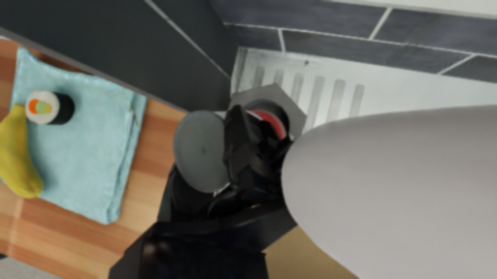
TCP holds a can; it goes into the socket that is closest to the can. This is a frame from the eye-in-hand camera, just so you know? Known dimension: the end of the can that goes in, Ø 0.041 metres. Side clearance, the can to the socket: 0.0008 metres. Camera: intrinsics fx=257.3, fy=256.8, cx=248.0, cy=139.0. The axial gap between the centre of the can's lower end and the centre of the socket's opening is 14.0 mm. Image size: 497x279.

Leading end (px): (260, 138)
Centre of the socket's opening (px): (261, 126)
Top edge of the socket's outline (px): (261, 99)
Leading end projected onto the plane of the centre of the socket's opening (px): (263, 139)
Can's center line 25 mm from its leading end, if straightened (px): (254, 137)
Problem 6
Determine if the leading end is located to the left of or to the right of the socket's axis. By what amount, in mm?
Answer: 1.7 mm right
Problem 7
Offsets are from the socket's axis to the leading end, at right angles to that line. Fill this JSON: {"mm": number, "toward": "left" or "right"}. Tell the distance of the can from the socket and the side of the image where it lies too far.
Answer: {"mm": 1.7, "toward": "right"}
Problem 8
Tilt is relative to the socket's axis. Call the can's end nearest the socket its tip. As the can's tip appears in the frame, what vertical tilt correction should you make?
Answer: Tip tilted down
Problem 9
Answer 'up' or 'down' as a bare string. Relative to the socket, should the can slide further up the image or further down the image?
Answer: up
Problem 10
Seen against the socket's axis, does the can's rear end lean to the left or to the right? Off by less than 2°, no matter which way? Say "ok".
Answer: Left
